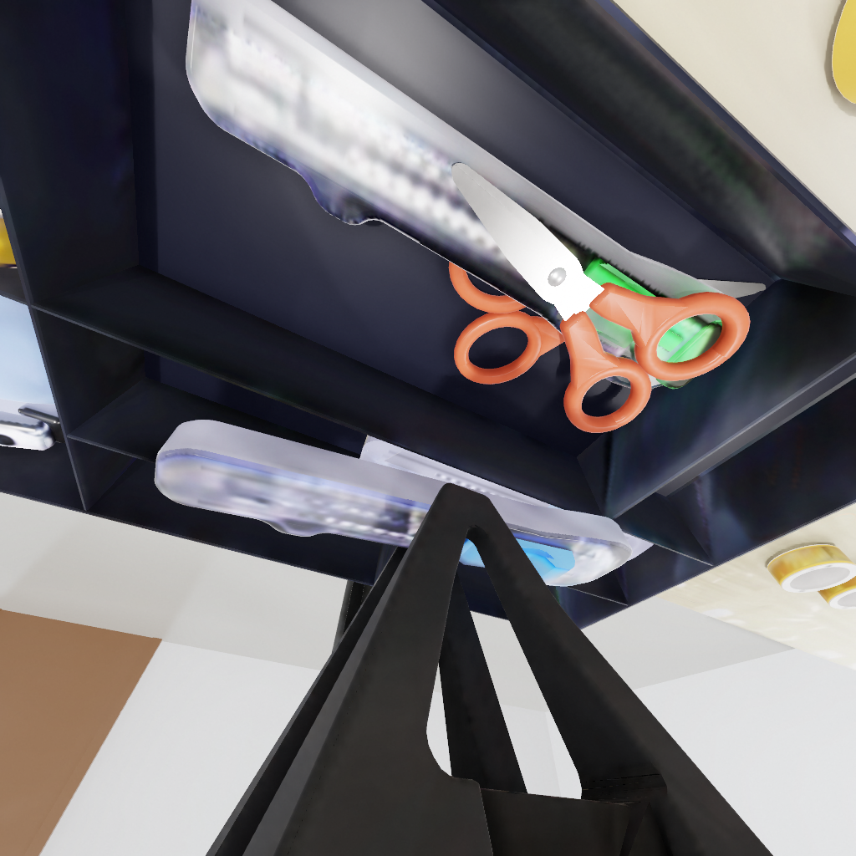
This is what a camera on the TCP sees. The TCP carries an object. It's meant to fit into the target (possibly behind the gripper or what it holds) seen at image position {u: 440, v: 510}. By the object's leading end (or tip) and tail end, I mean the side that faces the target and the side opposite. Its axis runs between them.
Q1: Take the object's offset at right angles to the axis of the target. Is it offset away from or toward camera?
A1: Toward

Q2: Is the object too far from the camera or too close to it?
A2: Too close to the camera, by 11 mm.

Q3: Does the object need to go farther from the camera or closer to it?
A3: Farther from the camera, by 11 mm.

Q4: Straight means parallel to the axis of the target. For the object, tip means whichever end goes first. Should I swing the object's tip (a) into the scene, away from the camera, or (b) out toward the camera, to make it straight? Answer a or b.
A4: a

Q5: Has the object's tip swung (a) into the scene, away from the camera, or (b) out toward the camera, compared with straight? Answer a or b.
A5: b

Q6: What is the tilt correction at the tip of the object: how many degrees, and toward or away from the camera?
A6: 2° away from the camera

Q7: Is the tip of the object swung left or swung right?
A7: It's swung left.

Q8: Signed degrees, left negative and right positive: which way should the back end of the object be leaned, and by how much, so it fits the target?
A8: -5°

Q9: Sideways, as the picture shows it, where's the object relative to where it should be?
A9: Too far left

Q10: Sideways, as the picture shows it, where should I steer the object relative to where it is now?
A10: Further right
